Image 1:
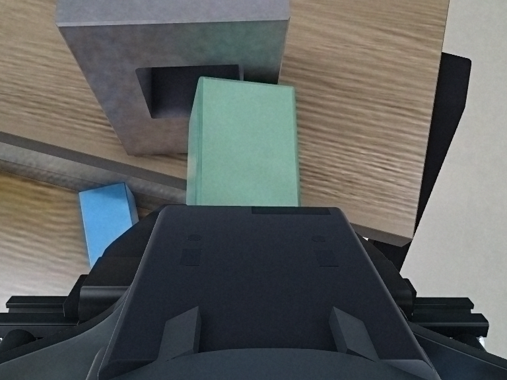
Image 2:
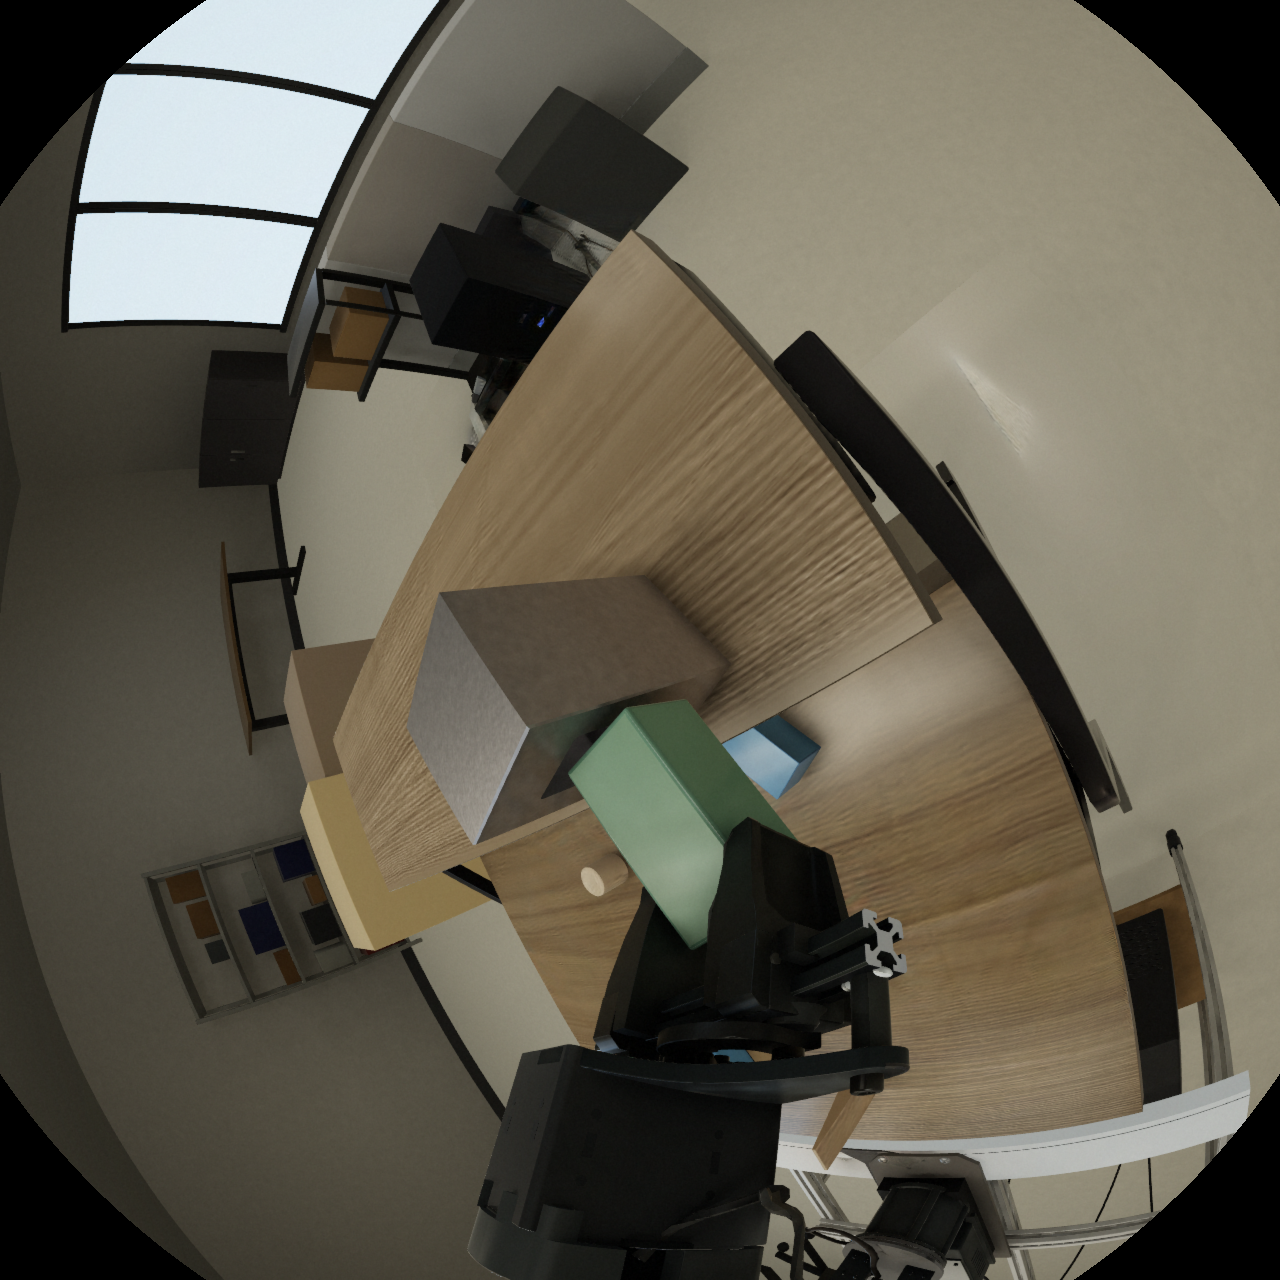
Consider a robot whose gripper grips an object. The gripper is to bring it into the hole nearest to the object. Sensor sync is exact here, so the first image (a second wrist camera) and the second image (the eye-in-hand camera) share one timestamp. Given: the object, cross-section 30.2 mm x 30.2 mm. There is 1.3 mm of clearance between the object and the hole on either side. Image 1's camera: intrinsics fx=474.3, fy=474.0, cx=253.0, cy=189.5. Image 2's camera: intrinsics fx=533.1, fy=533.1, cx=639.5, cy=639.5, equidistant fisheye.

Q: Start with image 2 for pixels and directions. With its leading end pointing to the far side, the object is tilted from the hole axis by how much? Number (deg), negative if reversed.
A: -0.9

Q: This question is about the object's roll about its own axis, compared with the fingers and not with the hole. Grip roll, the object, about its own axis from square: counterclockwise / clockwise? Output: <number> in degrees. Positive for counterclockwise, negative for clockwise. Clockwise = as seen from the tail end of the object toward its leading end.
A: -10.2

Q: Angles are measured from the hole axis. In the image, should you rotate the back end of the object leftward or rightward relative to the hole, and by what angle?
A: Rightward, 3.3°

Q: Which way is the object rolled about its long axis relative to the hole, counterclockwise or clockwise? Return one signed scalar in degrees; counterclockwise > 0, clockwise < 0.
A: -10.7

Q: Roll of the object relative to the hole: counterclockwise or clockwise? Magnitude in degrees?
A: Clockwise, 10.7°

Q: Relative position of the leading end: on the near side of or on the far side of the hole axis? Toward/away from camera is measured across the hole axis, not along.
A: Near side

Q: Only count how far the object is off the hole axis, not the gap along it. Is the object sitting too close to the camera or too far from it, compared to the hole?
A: Too close
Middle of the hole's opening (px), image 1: [193, 93]
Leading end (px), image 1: [238, 104]
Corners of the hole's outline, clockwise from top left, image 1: [133, 67], [244, 64], [242, 114], [151, 118]
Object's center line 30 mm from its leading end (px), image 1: [239, 189]
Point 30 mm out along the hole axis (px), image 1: [196, 179]
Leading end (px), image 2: [626, 734]
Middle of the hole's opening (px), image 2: [597, 755]
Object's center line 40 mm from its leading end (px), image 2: [708, 846]
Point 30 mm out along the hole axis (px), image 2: [656, 831]
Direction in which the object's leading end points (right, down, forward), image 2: [-0.56, -0.71, 0.42]
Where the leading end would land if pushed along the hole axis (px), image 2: [618, 724]
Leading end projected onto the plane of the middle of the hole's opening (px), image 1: [238, 93]

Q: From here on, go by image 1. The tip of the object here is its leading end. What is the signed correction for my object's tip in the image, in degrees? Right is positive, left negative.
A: -2.9°

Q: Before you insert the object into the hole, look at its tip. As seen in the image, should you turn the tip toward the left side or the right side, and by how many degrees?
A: The left side, 2.9 degrees
